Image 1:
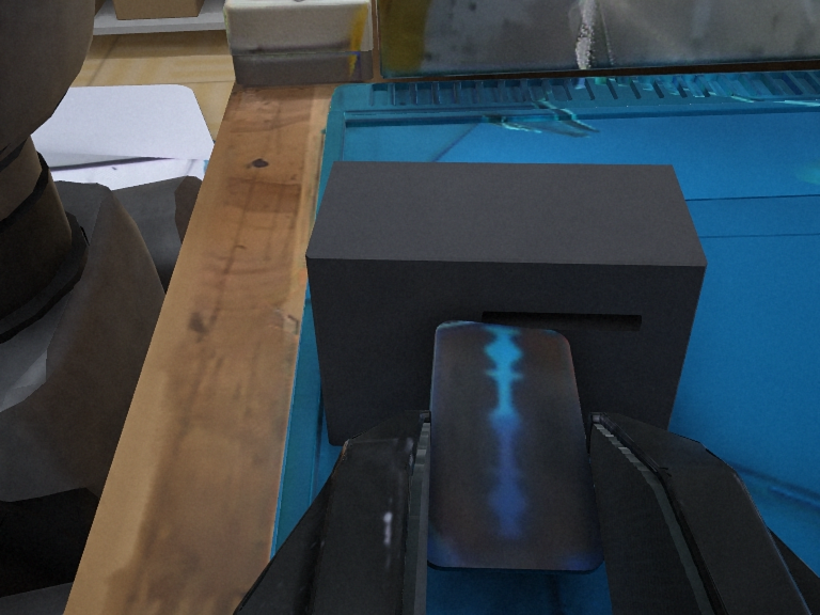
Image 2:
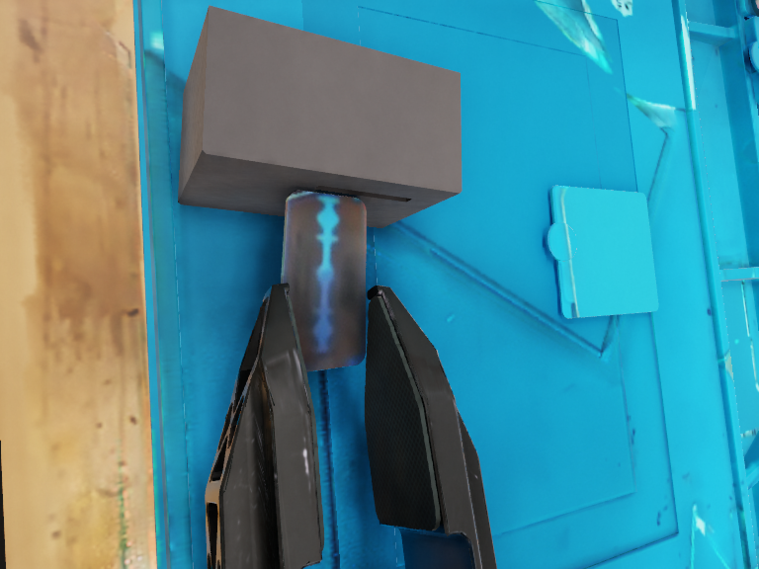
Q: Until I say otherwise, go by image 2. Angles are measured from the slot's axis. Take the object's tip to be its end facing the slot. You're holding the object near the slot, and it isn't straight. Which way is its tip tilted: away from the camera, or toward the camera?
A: toward
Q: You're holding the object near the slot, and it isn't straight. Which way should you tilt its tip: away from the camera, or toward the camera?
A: away
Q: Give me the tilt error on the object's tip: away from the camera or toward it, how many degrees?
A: Toward the camera, 7°
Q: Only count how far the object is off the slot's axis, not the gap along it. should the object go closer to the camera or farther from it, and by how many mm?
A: farther from the camera, 3.0 mm
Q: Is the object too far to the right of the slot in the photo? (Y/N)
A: N
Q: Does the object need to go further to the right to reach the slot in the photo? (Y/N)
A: Y
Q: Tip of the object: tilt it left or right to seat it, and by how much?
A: Left by 2°
